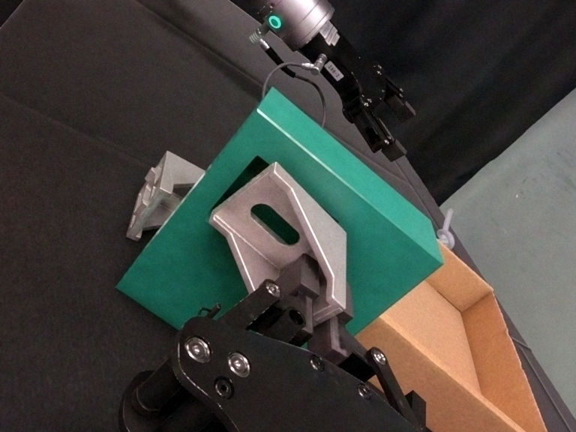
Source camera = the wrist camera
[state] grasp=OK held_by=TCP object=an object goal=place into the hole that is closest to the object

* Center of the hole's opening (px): (272, 221)
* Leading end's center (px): (281, 219)
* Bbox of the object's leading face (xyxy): [240, 182, 320, 252]
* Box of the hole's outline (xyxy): [202, 154, 344, 280]
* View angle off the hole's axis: 29.0°
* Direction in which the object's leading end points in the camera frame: [0.12, -0.59, 0.80]
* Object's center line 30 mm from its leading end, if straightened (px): (269, 261)
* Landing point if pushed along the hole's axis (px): (282, 215)

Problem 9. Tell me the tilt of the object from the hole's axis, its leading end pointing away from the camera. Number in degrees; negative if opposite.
-8.9

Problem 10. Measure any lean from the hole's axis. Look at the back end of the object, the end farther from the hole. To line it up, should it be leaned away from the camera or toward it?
Toward it

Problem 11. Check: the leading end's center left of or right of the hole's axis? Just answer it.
Right

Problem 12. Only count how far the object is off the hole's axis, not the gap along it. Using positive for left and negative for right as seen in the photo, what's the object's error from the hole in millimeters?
-3.0 mm

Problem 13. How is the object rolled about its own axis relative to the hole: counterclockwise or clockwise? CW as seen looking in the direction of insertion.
Clockwise

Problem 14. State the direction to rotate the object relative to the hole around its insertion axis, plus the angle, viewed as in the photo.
counterclockwise, 8.4°

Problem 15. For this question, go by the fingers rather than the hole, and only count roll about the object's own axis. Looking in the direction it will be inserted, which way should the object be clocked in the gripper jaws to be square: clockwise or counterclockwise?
Counterclockwise

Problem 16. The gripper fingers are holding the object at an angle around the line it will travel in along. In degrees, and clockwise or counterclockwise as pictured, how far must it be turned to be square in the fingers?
8.5 degrees, counterclockwise

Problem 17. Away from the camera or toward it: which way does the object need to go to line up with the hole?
away
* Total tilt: 9.1°
